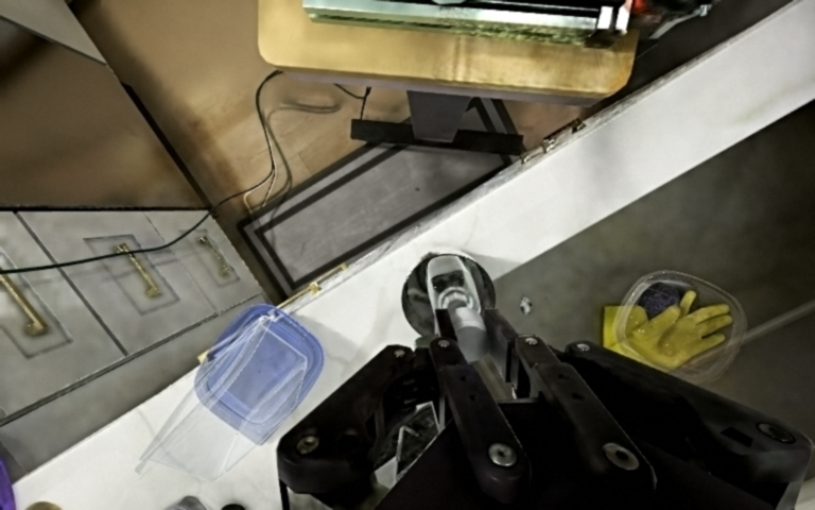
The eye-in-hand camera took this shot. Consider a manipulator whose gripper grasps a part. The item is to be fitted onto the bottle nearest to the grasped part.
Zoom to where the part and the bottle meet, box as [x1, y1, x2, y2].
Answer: [390, 260, 500, 370]
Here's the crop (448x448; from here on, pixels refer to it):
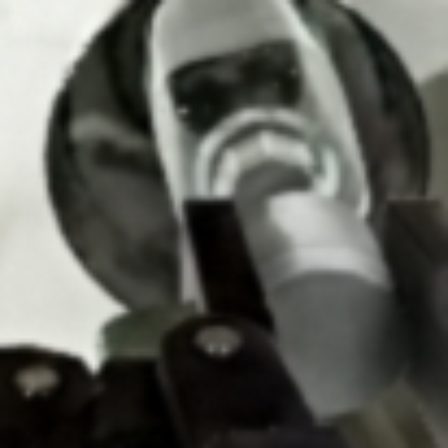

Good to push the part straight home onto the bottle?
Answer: No. Swing the part's tail end 12.6 degrees toward the viewer, pivoting on its leading end. Then slide it straight on.
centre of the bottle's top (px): (274, 203)
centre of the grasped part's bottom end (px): (295, 261)
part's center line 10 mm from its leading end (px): (309, 304)
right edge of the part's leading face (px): (374, 238)
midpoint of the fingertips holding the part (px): (301, 260)
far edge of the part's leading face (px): (315, 326)
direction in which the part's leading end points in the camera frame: [-0.02, -0.35, 0.94]
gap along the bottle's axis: 22.8 mm
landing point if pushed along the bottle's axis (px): (277, 207)
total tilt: 12.6 degrees
